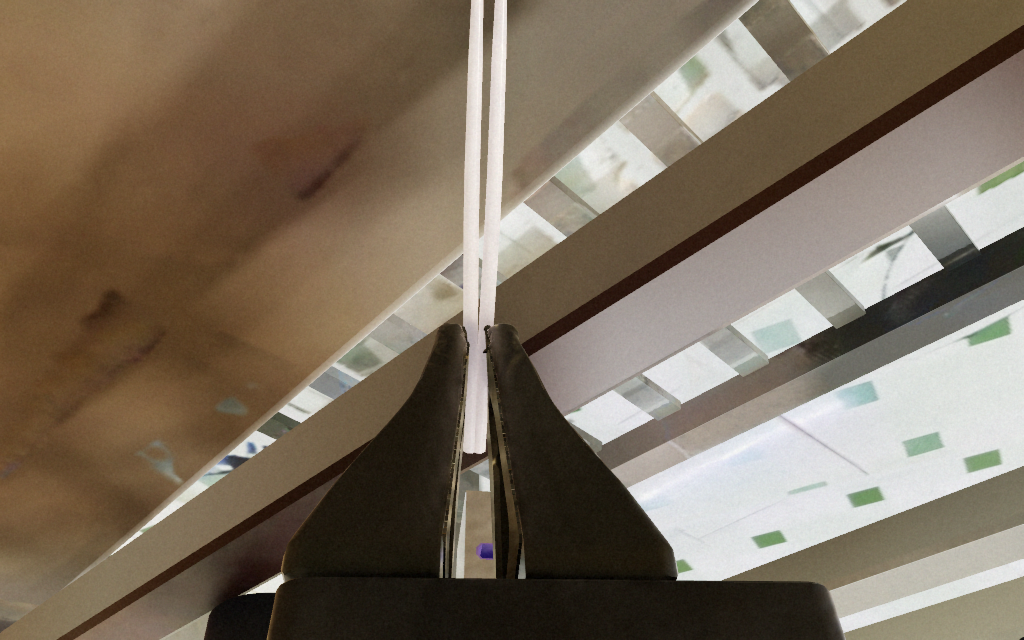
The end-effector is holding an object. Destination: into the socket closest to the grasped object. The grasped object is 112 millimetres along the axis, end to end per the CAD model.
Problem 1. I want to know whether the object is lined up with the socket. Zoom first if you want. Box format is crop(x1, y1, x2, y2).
crop(270, 220, 630, 580)
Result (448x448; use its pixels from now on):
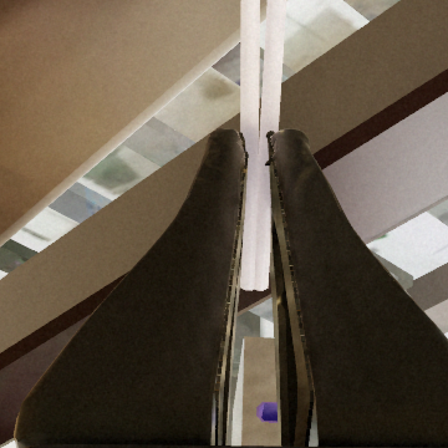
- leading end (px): (254, 286)
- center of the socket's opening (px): (275, 412)
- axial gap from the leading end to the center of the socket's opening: 47.6 mm
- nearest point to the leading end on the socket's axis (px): (301, 287)
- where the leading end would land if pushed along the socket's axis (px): (235, 412)
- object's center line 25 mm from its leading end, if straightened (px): (267, 199)

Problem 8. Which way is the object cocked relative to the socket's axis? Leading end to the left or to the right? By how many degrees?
right, 7 degrees

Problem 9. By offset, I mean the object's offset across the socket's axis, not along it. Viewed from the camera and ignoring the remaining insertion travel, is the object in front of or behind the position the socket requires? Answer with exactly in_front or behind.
in_front

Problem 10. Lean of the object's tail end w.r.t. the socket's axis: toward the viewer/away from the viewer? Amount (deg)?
away, 27 degrees

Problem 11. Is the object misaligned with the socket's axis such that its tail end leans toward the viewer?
no
